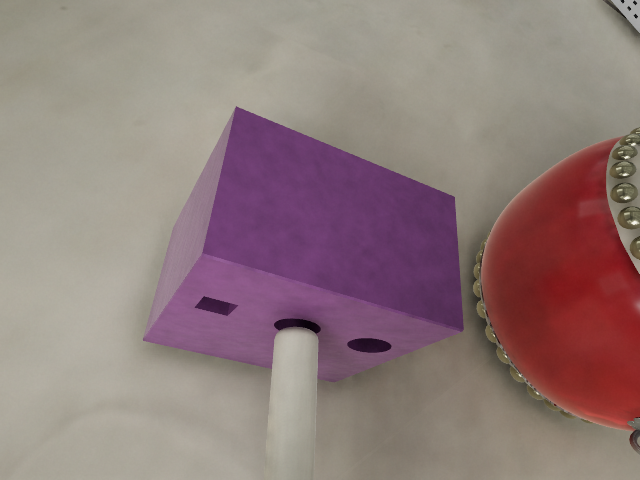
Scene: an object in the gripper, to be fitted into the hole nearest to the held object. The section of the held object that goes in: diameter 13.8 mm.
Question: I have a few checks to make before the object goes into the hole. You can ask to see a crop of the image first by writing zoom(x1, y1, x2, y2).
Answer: zoom(130, 200, 410, 480)
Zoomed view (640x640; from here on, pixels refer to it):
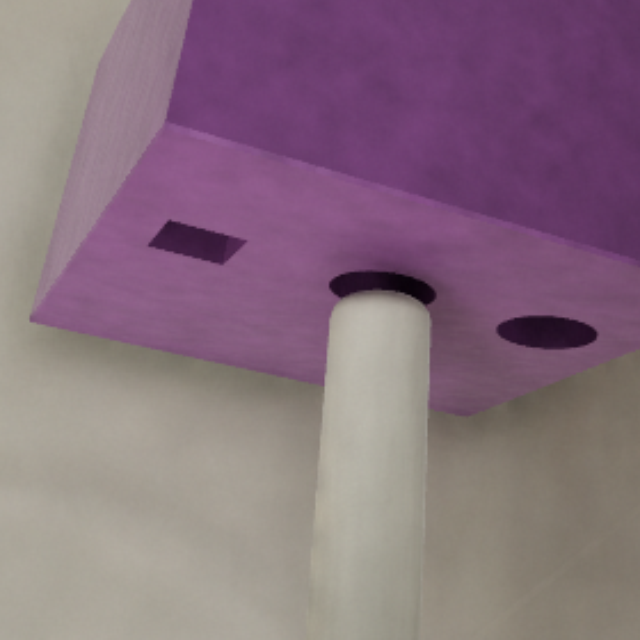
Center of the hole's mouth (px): (382, 291)
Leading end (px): (381, 301)
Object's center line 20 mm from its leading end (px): (373, 449)
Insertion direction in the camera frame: [0.08, -0.86, 0.50]
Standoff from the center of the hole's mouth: 4.3 mm
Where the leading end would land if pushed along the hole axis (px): (384, 272)
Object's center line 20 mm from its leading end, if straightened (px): (365, 449)

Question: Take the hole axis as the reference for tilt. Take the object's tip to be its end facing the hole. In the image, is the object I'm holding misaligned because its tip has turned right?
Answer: No

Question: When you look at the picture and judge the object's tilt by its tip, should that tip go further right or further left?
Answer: The tip should go further right.

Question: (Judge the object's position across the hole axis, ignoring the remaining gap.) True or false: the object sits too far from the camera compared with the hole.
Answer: False

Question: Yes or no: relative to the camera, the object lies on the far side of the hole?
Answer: No

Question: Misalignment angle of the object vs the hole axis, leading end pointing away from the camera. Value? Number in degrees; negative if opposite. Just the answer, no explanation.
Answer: 0.7
